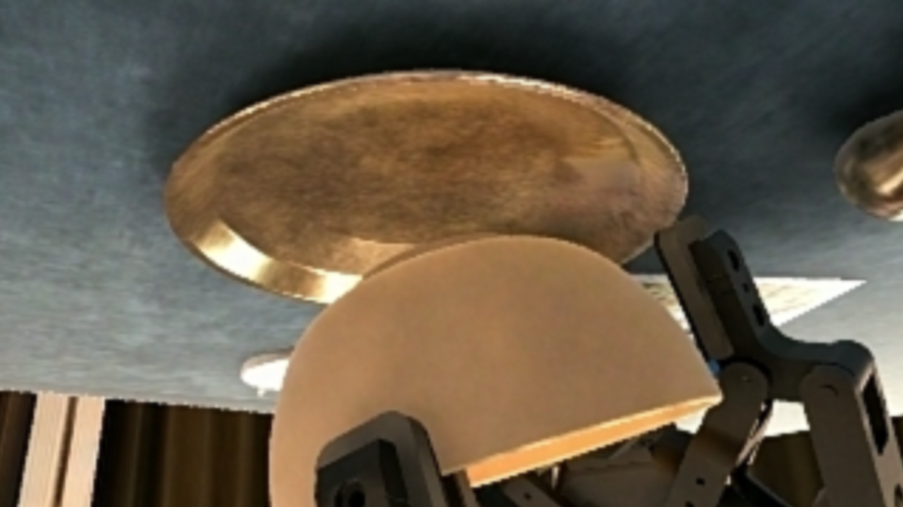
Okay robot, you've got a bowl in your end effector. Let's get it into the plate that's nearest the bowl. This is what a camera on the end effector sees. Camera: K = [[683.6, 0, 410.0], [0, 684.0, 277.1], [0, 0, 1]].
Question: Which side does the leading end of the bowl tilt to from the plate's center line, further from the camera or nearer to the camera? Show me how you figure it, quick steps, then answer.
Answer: If it were straight, the bowl would be seen about 68° from end-on
It's seen about 71° from end-on
Its back end leans 71 - 68 = 3° further from the camera, so its leading end points nearer to the camera
Answer: nearer
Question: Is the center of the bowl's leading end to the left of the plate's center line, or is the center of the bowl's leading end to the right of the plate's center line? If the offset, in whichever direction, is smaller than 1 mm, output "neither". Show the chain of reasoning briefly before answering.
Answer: Leading end at [436, 273], plate at [426, 231]
Gap along the axis ≈ 9.3 mm
Pushed straight in, it lands at [435, 243]
Its miss has a component of 8.0 px to the right
Scale that way ≈ 3.49 px/mm
Offset = 8.0 / 3.49 = 2.3 mm
Answer: right
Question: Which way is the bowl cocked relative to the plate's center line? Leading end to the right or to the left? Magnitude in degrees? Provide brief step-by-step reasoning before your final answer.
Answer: Leading end at [436, 273]
50 mm back along its center line: [491, 444]
If it were straight, that would be at [443, 451]
The difference has a component of 48.7 px to the right
At about 3.82 px/mm, that's 48.7 / 3.82 = 12.7 mm
Its back end leans asin(12.7 / 50) = 15° that way, so its leading end points to the left
Answer: 15 deg left
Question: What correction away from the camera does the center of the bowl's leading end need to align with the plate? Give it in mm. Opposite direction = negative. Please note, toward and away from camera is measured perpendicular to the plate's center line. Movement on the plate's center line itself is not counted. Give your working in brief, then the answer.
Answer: Leading end at [436, 273], plate at [426, 231]
Gap along the axis ≈ 9.3 mm
Pushed straight in, it lands at [435, 243]
Its miss has a component of 13.2 px further from the camera
Scale that way ≈ 1.48 px/mm
Offset = 13.2 / 1.48 = 8.9 mm
Answer: -8.9
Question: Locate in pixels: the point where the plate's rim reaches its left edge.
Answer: [193, 240]
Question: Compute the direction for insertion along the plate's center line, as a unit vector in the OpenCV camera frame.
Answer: [-0.02, -0.93, 0.37]
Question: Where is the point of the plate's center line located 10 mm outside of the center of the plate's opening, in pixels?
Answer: [427, 263]
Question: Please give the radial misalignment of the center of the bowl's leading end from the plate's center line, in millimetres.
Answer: 9.2
